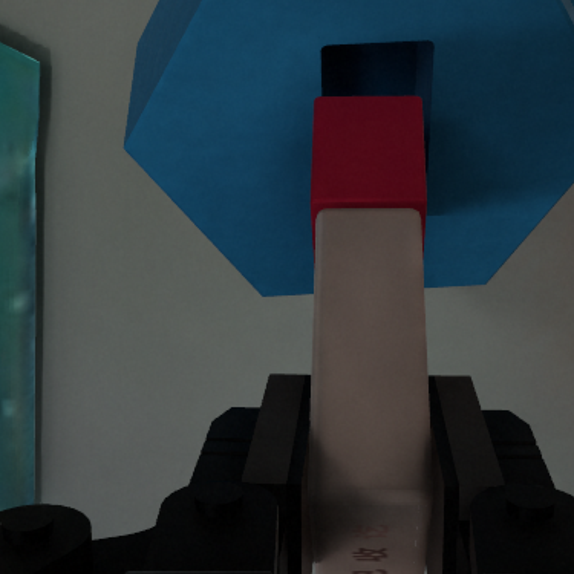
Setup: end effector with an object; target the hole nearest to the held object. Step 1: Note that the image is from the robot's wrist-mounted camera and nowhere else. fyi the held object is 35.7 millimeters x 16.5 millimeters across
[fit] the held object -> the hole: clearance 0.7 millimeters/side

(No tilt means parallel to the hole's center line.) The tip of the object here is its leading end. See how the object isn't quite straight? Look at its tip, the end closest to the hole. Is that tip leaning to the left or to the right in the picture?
Right
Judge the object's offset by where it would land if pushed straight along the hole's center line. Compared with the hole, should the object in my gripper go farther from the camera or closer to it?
It should go closer to the camera.
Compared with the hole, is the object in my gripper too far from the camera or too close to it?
It's too far from the camera.
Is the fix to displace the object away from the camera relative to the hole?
No
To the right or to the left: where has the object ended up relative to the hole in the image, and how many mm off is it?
To the left, 2.2 mm
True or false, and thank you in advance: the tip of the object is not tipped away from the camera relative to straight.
True
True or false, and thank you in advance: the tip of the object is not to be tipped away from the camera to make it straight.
False
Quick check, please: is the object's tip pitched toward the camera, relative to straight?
Yes
